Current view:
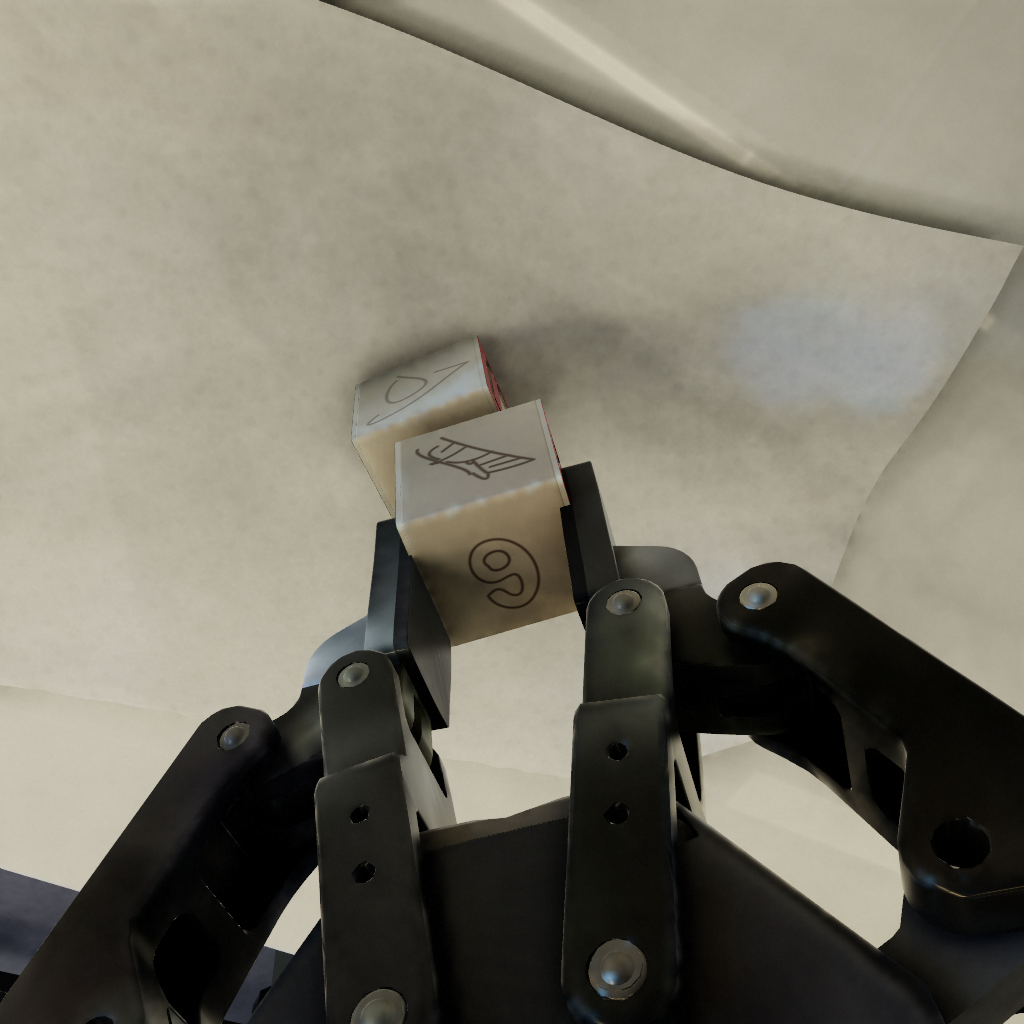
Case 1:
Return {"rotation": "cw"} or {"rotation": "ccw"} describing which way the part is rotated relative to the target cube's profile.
{"rotation": "cw"}

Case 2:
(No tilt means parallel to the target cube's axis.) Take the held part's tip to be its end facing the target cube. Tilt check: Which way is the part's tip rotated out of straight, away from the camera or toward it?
The tip is rotated 4° toward the camera.

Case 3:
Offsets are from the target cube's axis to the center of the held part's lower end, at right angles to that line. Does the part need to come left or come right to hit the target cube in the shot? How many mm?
Left, 8.2 mm

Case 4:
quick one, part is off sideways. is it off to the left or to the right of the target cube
to the right
